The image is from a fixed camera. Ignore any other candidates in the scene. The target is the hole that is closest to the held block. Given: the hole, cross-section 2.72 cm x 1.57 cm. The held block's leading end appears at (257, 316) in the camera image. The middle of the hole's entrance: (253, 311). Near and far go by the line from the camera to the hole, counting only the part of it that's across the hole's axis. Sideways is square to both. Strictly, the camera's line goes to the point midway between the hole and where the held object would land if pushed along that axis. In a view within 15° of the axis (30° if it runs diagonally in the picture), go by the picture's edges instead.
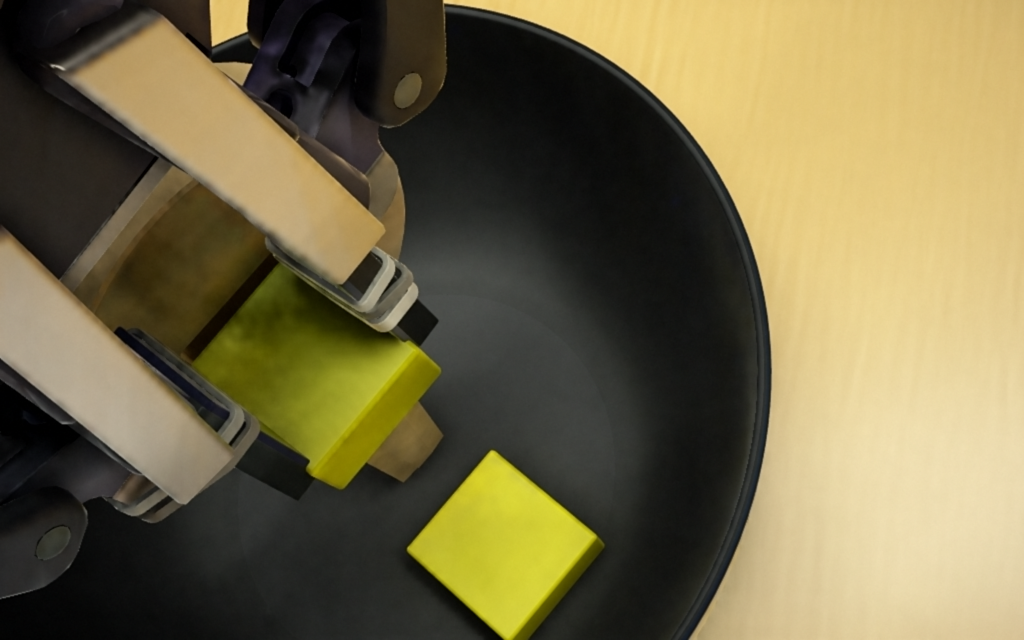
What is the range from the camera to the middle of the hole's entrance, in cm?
25.1 cm
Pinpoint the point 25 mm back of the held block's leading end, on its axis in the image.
(360, 405)
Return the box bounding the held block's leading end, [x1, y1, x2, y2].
[187, 243, 322, 385]
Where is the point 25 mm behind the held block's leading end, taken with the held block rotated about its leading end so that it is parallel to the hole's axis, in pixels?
(354, 400)
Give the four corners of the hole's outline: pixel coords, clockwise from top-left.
(287, 233), (323, 271), (221, 386), (178, 355)
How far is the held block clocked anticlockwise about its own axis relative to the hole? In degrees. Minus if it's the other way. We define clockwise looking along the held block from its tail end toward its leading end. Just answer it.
2.2
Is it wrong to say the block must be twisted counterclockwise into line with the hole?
Yes
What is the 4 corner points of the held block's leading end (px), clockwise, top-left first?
(292, 243), (322, 270), (224, 385), (187, 365)
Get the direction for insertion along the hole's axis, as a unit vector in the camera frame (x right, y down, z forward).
[-0.71, -0.55, 0.44]
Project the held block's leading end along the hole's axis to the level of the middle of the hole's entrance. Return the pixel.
(249, 309)
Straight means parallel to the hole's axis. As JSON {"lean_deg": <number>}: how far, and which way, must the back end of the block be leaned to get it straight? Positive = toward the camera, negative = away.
{"lean_deg": 6.9}
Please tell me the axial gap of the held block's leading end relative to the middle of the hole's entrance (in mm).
2.2 mm
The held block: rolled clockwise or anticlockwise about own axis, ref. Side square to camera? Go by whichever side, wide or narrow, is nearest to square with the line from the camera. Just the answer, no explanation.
Anticlockwise
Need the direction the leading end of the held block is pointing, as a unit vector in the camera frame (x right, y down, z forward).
[-0.74, -0.59, 0.33]
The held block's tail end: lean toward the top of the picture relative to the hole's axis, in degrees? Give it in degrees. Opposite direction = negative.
0.0
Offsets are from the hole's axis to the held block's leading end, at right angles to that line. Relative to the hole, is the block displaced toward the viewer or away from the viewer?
Toward the viewer
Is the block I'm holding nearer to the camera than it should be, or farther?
It's nearer than it should be.
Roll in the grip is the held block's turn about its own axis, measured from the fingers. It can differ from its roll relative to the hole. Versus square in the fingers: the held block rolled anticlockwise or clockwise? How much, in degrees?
Anticlockwise, 0.2°
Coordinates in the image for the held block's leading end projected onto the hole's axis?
(261, 319)
